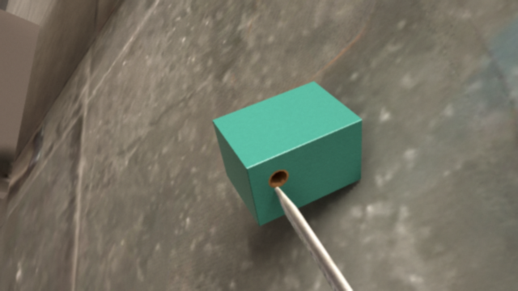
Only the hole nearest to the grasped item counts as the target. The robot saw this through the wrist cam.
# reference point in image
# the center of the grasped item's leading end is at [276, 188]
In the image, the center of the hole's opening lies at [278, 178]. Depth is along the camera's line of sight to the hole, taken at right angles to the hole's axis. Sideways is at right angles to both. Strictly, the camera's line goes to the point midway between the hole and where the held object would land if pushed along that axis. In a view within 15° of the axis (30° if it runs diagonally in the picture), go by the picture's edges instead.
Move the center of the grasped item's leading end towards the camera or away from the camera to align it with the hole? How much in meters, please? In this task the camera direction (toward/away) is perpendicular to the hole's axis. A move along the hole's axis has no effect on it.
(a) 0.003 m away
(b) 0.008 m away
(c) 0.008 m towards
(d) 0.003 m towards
d
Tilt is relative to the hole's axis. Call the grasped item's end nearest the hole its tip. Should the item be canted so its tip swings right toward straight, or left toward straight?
Left
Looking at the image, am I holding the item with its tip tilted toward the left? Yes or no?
No
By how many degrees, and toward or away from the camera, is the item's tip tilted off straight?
3.3 degrees, away from the camera.
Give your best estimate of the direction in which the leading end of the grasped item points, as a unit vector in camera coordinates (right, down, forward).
[-0.36, -0.52, 0.78]
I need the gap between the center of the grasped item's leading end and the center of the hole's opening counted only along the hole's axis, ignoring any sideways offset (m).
0.001
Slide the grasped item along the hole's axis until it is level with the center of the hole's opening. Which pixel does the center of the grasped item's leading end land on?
[276, 187]
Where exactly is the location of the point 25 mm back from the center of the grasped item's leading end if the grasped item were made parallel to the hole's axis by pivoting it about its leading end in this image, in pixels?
[307, 230]
